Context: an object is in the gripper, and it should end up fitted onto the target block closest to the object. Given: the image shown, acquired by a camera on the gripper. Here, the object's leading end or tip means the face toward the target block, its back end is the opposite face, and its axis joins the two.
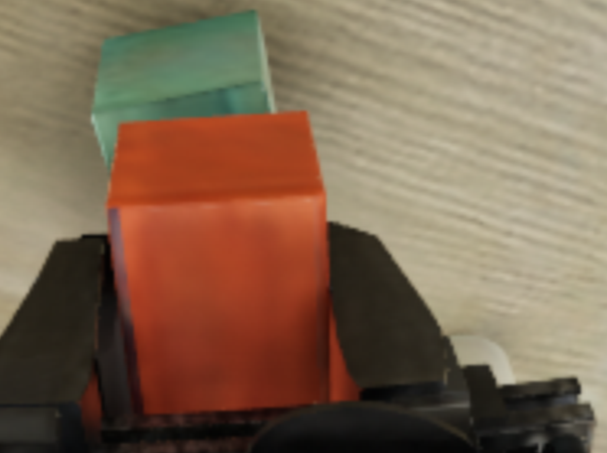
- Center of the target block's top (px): [214, 236]
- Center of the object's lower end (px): [225, 274]
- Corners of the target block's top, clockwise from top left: [87, 114], [265, 79], [323, 339], [171, 365]
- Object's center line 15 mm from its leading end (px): [227, 320]
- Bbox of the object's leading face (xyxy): [118, 108, 318, 415]
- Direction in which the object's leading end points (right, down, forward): [-0.01, -0.32, 0.95]
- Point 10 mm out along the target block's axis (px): [214, 270]
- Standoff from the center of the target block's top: 12 mm
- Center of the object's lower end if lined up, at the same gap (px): [214, 276]
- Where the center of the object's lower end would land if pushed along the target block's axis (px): [224, 234]
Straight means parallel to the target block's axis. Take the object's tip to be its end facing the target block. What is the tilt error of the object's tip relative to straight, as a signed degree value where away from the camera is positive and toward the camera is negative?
+9°
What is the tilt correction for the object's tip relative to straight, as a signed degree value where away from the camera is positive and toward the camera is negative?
-9°
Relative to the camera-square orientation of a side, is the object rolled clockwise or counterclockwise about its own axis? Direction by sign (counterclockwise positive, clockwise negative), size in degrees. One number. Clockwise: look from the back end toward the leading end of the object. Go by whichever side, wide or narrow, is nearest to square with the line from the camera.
2
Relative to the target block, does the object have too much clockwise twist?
Yes.
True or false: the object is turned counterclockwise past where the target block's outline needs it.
False
